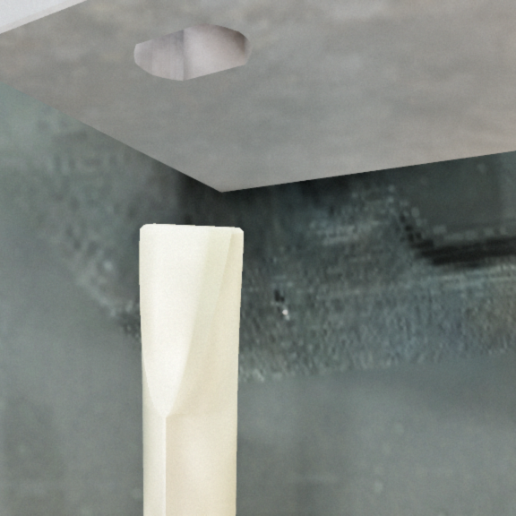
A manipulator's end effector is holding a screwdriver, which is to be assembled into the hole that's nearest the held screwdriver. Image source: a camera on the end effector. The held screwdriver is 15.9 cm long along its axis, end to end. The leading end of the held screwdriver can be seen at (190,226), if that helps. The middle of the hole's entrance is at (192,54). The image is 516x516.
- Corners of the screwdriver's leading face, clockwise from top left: (137,225), (153,223), (245,227), (232,229)
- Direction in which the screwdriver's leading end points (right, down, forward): [0.00, -0.99, -0.13]
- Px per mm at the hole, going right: 7.8
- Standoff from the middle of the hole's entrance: 23.4 mm
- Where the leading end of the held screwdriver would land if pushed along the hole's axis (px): (191,36)

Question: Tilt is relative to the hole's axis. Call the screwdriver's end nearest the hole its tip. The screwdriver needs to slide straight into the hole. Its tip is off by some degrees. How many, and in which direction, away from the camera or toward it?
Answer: 16 degrees, toward the camera.

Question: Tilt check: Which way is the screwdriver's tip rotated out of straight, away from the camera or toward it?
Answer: The tip is rotated 16° toward the camera.

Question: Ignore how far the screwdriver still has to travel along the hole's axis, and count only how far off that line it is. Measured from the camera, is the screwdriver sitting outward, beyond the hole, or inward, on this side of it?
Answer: Inward

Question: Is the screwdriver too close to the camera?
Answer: Yes.

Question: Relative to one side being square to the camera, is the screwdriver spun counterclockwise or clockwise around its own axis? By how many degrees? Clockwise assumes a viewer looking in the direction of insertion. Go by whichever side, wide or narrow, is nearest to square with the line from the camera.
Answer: Counterclockwise, 30 deg
